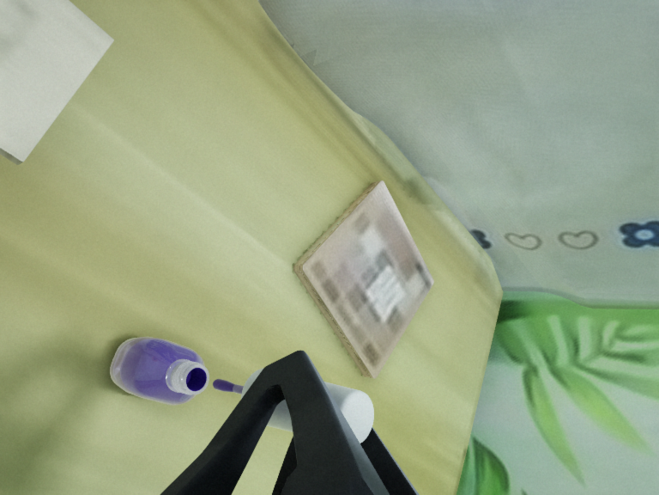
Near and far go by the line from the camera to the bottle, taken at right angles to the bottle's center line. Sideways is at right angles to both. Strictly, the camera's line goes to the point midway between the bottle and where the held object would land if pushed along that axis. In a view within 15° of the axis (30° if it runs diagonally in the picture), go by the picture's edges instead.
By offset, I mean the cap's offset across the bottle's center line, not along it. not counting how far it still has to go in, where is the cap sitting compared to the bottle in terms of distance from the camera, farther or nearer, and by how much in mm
nearer, 6.4 mm
